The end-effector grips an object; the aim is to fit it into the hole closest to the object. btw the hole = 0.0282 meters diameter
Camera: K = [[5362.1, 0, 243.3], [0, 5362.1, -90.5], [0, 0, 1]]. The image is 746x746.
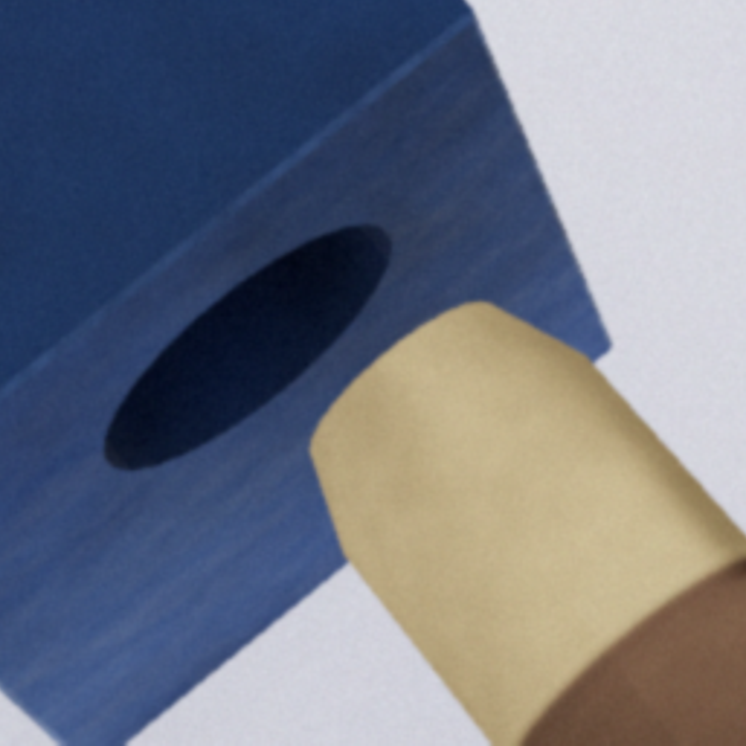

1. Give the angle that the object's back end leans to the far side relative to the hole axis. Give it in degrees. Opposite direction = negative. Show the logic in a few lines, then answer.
Leading end at (394, 371)
30 mm back along its center line: (642, 668)
If it were straight, that would be at (640, 668)
The difference has a component of 1.1 px to the far side
At about 2.94 px/mm, that's 1.1 / 2.94 = 0.4 mm
Its back end leans asin(0.4 / 30) = 1° that way, so its leading end points to the near side
Answer: 1
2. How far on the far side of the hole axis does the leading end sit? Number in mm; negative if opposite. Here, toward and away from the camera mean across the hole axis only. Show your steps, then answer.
Leading end at (394, 371), hole at (249, 348)
Gap along the axis ≈ 10.5 mm
Pushed straight in, it lands at (311, 271)
Its miss has a component of 19.9 px to the near side
Scale that way ≈ 3.94 px/mm
Offset = 19.9 / 3.94 = 5.1 mm
Answer: -5.1
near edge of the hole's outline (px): (211, 305)
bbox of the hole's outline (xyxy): [103, 224, 392, 470]
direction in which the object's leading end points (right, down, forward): [-0.61, -0.71, 0.35]
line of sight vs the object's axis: 74°
